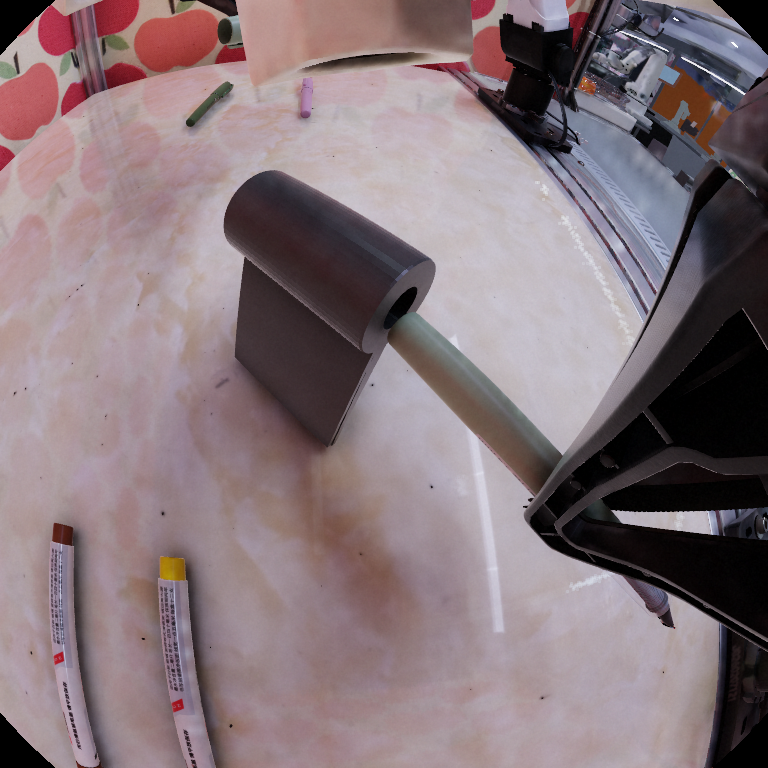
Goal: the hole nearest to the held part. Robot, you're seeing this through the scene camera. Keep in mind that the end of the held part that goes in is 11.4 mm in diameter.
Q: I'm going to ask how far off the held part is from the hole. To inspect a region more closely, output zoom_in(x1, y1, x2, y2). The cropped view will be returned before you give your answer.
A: zoom_in(320, 240, 560, 480)
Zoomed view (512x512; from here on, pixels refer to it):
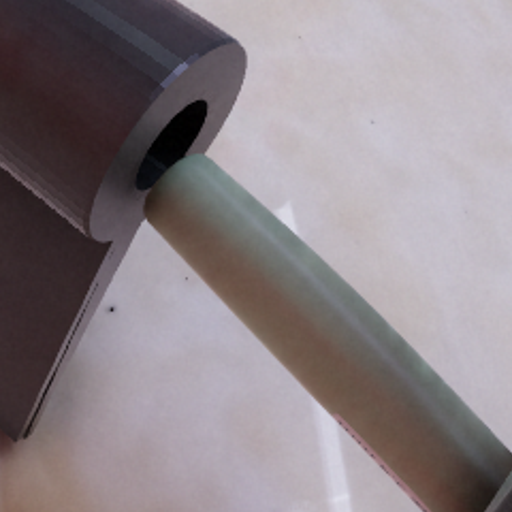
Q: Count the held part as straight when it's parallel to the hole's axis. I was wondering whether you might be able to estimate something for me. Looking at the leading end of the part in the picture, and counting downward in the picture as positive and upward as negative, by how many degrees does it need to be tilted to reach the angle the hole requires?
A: +6.1°
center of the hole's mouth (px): (172, 145)
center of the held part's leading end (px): (168, 179)
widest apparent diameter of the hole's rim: 112 px
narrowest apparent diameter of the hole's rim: 33 px
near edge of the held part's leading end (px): (158, 173)
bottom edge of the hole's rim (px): (138, 190)
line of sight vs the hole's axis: 73.0 deg
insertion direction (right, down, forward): [-0.75, -0.63, 0.20]
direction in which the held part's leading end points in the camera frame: [-0.69, -0.71, 0.16]
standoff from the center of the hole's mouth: 1.7 mm
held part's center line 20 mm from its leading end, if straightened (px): (312, 293)
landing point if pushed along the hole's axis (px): (156, 170)
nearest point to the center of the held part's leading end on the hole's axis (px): (184, 154)
